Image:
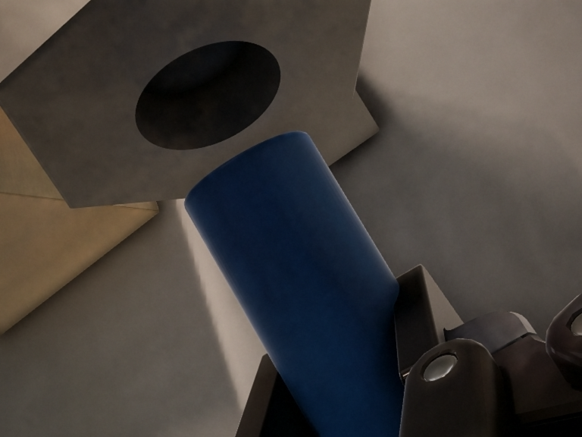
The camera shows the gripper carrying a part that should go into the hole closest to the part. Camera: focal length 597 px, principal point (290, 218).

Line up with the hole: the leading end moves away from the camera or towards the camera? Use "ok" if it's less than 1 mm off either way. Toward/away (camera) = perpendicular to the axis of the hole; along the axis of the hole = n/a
Towards

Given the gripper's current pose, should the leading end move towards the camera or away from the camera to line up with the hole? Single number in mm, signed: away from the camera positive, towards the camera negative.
-6.9

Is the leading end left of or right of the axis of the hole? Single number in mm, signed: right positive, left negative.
0.1

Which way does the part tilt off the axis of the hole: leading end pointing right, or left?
Left

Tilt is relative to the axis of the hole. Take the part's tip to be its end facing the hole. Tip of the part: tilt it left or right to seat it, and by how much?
Right by 4°

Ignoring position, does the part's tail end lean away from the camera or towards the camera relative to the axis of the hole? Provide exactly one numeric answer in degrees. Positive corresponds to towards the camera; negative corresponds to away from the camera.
-17

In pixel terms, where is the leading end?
(245, 168)

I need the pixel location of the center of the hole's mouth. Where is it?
(210, 100)

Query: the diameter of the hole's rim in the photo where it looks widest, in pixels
155

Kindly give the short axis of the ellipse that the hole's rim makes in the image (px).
95

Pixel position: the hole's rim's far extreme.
(229, 137)

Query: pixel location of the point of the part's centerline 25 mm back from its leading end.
(308, 275)

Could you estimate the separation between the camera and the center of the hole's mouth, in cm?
12.3 cm
